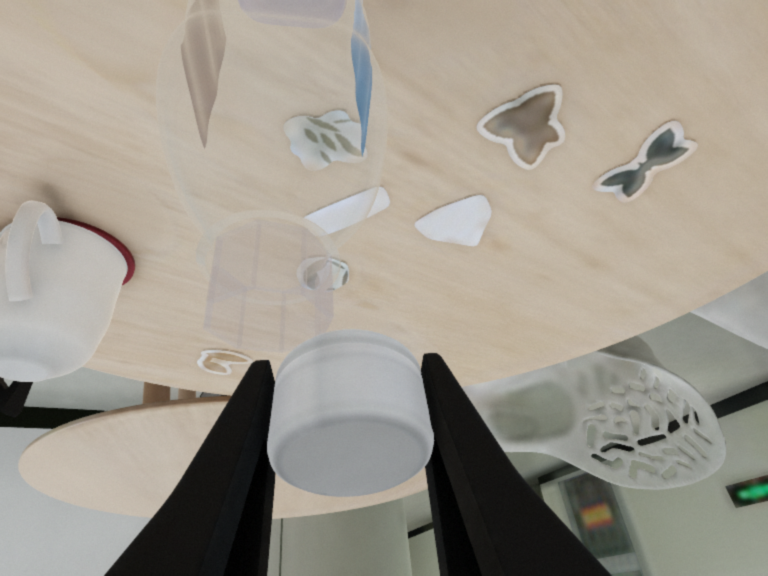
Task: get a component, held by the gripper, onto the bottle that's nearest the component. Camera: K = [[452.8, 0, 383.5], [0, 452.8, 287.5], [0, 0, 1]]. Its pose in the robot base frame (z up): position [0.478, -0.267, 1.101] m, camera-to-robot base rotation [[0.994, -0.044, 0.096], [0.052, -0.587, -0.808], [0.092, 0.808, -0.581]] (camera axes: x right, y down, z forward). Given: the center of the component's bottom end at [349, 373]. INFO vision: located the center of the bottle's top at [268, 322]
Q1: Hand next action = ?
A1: Swing the component's rear end 14 degrees farther from the camera, pivoting on its leading end. Shift the component 17.5 mm left and 11.9 mm closer to the camera. Then guide it straight on.

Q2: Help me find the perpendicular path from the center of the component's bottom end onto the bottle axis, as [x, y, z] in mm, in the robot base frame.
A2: [-16.5, 13.2, 0.0]

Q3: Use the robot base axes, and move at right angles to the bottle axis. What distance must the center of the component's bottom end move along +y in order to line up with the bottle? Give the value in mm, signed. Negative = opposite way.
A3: 13.2
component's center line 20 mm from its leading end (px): [352, 454]
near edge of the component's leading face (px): [354, 324]
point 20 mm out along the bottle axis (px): [262, 415]
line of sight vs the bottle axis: 58 degrees
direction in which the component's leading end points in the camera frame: [-0.09, -0.65, 0.76]
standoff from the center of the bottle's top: 6.4 mm
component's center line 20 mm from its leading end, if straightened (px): [353, 463]
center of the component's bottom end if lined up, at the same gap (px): [266, 349]
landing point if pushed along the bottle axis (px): [348, 348]
